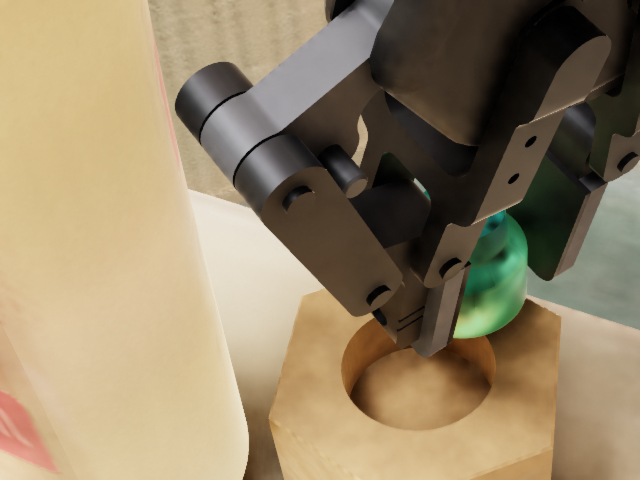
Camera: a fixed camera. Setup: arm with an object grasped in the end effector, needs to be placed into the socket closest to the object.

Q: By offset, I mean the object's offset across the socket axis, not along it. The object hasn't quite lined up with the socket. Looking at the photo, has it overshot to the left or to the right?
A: It has overshot to the right.
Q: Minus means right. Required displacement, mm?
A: 11 mm
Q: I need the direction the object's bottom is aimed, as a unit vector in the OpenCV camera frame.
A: [0.10, 0.68, 0.72]
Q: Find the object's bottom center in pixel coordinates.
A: (461, 289)
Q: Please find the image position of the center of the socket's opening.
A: (417, 365)
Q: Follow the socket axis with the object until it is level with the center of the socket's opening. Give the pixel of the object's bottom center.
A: (461, 297)
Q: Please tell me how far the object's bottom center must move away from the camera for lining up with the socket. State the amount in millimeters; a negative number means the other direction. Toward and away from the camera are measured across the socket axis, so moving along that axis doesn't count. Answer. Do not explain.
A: -20
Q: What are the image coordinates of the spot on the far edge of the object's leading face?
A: (457, 242)
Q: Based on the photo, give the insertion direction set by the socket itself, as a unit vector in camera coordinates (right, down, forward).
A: [0.11, 0.68, 0.72]
